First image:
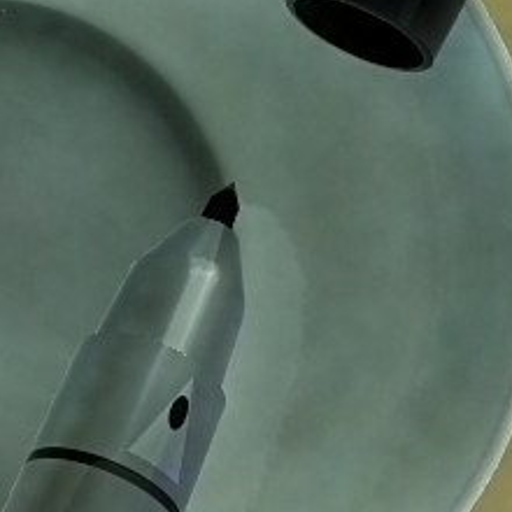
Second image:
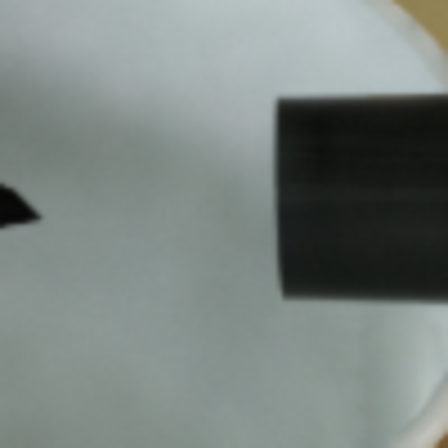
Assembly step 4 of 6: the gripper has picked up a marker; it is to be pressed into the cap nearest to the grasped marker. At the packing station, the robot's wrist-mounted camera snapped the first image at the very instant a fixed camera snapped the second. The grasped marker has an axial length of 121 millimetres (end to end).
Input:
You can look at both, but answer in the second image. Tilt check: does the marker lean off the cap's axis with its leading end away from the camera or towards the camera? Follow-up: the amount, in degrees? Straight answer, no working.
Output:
away, 12°

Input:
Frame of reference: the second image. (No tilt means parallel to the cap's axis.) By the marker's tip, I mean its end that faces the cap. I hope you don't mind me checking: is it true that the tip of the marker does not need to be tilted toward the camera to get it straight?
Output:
No

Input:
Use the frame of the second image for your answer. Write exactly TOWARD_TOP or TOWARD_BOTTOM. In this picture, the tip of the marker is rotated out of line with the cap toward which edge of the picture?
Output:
TOWARD_BOTTOM

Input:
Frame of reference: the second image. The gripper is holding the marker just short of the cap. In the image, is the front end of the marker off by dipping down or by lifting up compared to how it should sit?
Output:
down

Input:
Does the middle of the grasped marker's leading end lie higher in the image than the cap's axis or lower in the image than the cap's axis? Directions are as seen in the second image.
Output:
lower

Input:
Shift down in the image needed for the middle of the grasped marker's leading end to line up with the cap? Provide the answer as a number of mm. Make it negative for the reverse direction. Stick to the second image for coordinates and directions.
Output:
-1.3

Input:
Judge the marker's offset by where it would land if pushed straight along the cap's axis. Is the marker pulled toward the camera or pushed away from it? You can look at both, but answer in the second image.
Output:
pushed

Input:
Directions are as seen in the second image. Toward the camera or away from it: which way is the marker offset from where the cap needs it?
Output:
Away
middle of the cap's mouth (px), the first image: (358, 32)
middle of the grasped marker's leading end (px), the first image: (234, 181)
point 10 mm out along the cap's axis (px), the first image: (314, 120)
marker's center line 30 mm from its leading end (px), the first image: (128, 431)
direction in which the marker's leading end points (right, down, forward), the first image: [0.35, -0.82, 0.46]
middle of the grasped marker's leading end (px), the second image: (44, 219)
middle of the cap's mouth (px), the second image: (278, 199)
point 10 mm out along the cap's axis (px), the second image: (148, 201)
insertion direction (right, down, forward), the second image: [0.99, -0.02, 0.11]
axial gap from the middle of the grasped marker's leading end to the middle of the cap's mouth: 18.4 mm
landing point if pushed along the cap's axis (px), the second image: (281, 215)
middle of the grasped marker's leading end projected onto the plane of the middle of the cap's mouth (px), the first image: (313, 22)

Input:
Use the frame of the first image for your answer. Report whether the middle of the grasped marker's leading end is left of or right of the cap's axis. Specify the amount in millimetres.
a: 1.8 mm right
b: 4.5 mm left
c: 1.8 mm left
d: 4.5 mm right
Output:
b

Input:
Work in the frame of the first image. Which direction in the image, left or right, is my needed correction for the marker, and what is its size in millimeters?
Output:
Right, 4.5 mm
